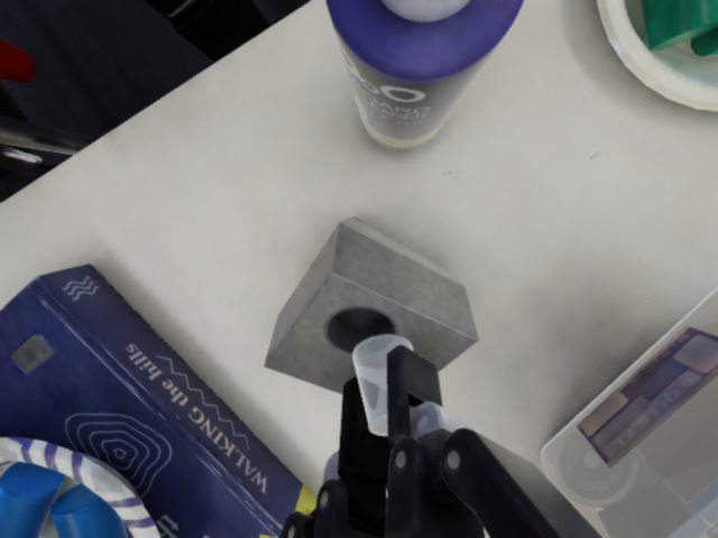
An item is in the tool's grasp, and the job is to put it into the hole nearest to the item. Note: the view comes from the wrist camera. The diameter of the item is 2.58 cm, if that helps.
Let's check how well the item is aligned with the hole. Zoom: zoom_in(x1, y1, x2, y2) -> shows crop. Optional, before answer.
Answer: zoom_in(280, 270, 450, 440)
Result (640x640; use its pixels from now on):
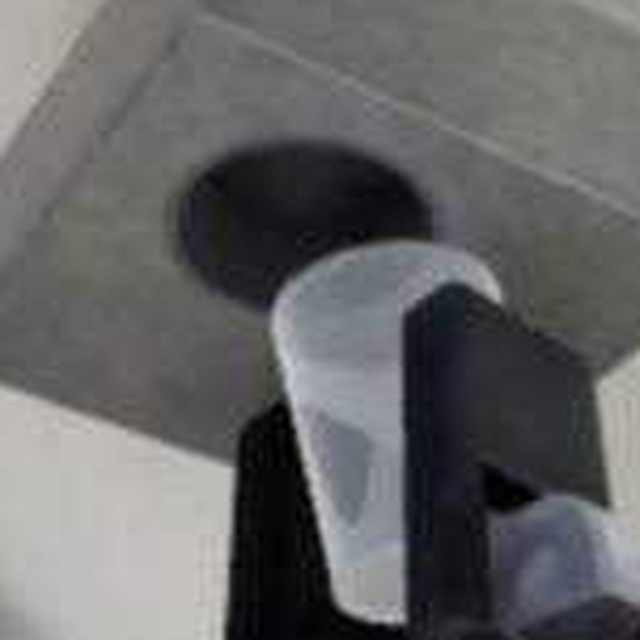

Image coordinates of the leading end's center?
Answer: (385, 308)

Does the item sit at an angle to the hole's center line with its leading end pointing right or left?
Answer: left

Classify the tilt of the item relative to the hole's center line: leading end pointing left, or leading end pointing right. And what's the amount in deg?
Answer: left, 7°

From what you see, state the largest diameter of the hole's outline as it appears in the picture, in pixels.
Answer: 258 px

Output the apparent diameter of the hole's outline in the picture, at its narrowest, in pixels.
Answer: 169 px

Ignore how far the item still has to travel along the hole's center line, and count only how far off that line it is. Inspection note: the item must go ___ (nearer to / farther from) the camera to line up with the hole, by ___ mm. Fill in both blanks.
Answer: Nearer to, 8.5 mm

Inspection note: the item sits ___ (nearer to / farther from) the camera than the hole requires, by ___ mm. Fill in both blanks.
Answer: Farther from, 8.5 mm

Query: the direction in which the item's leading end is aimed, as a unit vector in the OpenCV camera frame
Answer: [-0.09, -0.70, 0.71]

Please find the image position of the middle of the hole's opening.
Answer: (304, 234)

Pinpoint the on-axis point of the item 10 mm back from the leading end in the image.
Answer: (398, 387)

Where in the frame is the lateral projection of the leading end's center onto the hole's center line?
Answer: (303, 257)

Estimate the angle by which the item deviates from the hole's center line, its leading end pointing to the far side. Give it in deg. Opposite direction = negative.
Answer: -5

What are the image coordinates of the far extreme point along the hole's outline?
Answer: (305, 314)

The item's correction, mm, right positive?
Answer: -9.2 mm

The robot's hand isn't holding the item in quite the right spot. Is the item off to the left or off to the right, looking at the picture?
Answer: It's off to the right.

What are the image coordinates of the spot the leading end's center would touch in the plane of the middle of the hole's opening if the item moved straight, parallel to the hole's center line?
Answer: (385, 284)
